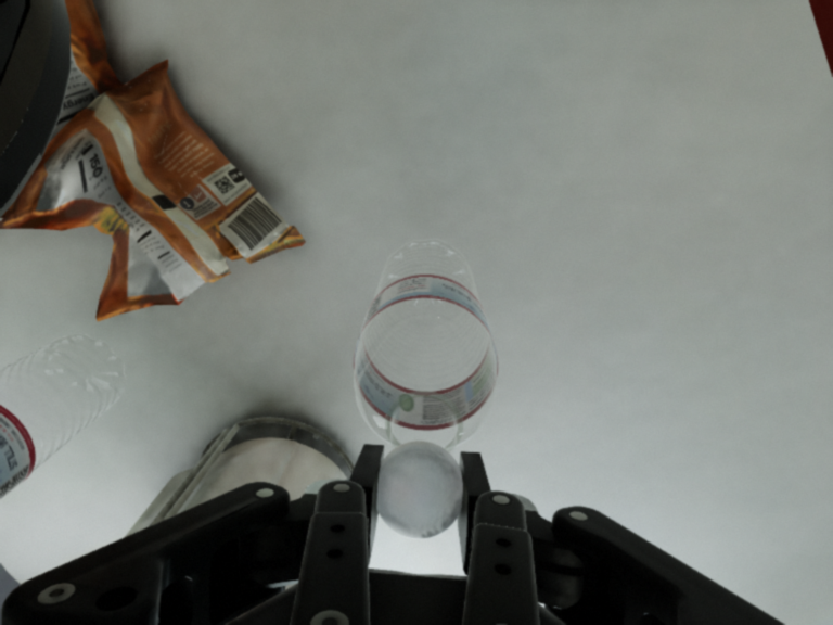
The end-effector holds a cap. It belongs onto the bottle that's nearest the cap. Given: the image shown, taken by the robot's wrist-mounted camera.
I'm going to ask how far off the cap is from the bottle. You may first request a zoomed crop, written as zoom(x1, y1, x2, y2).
zoom(360, 350, 560, 550)
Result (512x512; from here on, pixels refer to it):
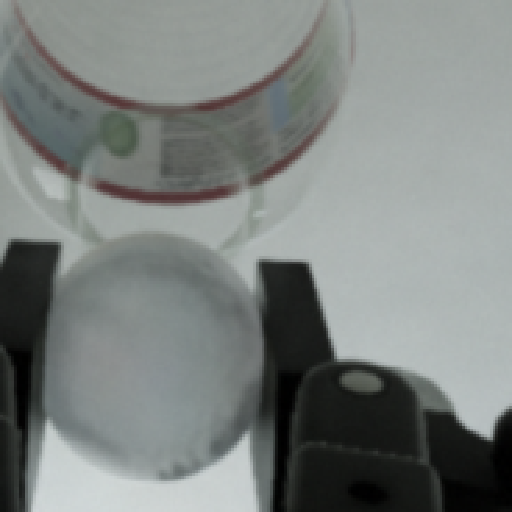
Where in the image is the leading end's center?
(152, 341)
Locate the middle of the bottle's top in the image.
(161, 236)
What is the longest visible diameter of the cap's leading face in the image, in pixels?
224
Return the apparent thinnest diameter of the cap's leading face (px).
220
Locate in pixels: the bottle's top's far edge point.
(156, 308)
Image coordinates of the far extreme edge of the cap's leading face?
(145, 452)
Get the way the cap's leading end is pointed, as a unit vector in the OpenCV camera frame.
[0.03, 0.01, 1.00]
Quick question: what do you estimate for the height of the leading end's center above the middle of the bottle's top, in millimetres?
8.5
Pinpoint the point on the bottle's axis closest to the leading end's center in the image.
(158, 275)
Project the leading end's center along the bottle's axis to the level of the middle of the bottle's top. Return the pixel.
(155, 300)
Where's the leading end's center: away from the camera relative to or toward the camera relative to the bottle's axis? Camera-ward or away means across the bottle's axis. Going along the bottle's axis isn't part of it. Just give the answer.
Away
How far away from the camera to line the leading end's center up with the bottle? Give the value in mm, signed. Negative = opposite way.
-10.0
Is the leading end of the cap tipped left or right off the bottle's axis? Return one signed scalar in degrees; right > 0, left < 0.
-0.1
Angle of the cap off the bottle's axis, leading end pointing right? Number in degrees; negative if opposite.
-0.1
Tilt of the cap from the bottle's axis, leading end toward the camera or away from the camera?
Away
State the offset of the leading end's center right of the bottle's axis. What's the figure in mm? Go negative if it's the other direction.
-0.3
